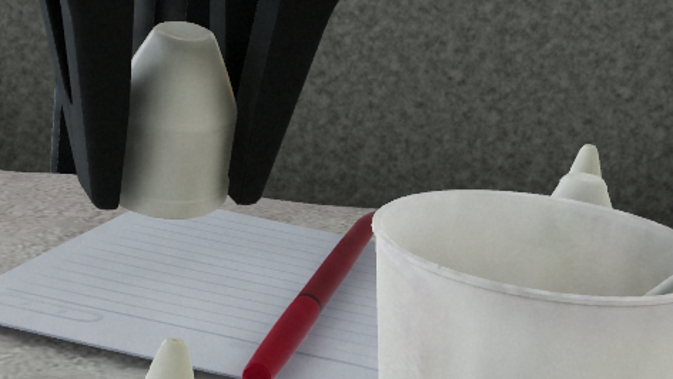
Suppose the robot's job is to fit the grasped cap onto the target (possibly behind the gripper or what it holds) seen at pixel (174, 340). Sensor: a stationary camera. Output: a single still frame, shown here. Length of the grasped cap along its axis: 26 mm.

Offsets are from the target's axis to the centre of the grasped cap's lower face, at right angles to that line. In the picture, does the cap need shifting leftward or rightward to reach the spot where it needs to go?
It needs shifting rightward.
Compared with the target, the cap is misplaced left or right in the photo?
Left
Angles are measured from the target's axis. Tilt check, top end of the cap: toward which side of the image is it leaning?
Right
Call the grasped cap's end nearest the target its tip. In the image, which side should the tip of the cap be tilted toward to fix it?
Right
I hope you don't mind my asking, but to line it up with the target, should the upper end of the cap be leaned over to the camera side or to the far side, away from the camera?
Far side
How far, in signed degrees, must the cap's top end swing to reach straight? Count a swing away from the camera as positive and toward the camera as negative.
+13°
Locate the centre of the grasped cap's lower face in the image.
(163,188)
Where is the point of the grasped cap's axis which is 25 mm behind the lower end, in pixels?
(183,36)
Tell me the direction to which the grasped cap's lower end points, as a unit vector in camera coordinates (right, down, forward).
[-0.17, 0.86, 0.49]
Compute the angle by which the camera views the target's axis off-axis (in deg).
69 deg
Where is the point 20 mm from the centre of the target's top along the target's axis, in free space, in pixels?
(185,219)
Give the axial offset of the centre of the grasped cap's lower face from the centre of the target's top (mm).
24.8 mm
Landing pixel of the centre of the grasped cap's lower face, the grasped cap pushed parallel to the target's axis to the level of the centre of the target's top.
(151,340)
